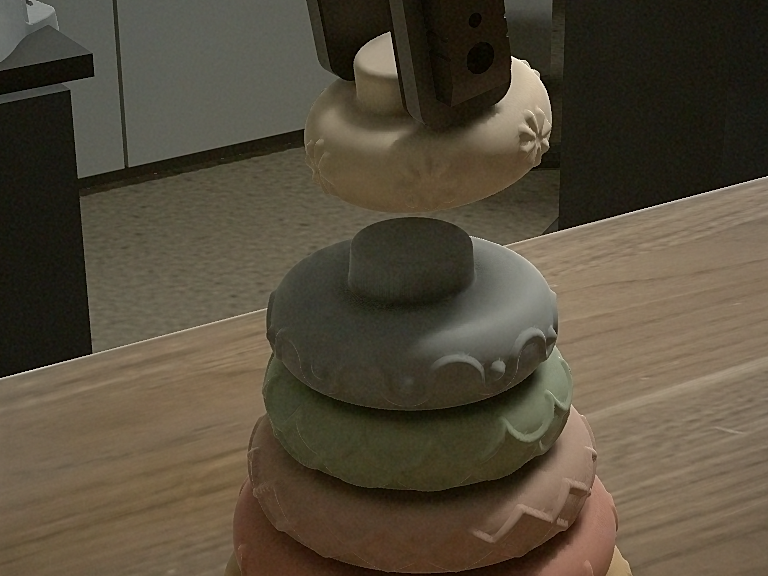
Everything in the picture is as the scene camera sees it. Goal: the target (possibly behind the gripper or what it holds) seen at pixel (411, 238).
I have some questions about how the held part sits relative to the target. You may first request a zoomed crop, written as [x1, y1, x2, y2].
[280, 60, 580, 360]
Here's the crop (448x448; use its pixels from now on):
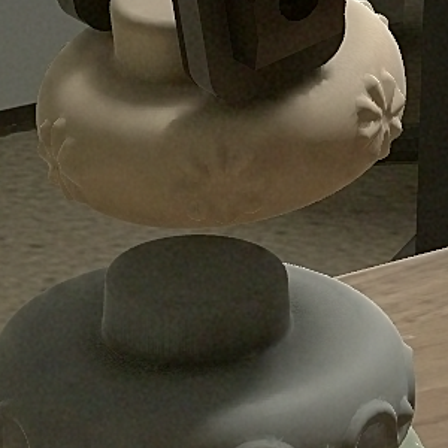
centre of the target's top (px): [196, 266]
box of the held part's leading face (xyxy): [67, 75, 393, 237]
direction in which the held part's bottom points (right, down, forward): [0.16, 0.84, 0.52]
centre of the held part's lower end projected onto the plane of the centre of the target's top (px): [229, 231]
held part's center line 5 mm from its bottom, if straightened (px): [229, 120]
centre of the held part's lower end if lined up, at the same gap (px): [196, 186]
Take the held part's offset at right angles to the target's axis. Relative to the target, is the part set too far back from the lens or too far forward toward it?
Too far back from the lens, 12 mm.
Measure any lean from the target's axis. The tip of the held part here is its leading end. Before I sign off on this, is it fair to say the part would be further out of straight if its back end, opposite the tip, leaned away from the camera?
No
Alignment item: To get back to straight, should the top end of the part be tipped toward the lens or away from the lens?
The top end should be tipped 6° away from the lens.
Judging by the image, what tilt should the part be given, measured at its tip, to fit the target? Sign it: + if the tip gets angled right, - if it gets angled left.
-9°
